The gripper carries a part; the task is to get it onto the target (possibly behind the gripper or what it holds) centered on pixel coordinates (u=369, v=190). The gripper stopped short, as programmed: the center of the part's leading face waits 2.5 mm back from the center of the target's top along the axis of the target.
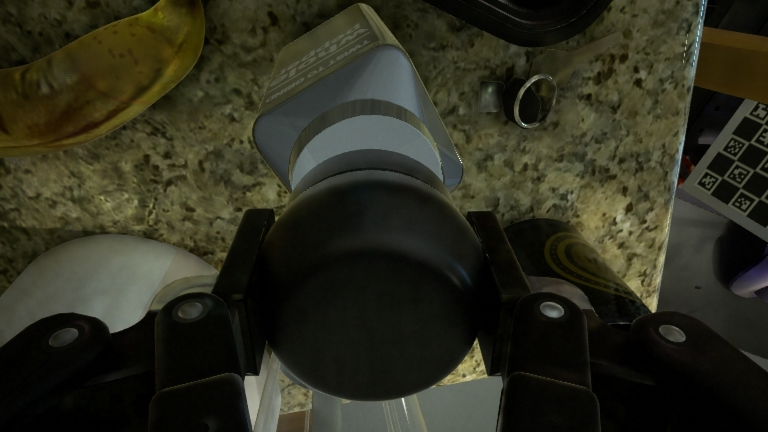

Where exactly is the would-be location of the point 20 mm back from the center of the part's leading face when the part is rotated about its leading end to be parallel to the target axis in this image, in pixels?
(378, 268)

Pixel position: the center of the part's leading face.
(370, 228)

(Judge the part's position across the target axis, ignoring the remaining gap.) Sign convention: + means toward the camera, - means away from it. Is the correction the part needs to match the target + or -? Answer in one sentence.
The correction is +.

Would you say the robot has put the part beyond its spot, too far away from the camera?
Yes

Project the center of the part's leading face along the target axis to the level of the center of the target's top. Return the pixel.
(369, 223)

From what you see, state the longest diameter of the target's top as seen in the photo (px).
155

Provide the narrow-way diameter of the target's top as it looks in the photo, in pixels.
140

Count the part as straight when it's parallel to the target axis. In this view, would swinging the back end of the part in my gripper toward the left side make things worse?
Yes

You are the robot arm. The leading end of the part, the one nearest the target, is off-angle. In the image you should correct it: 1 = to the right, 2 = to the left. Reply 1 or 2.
2
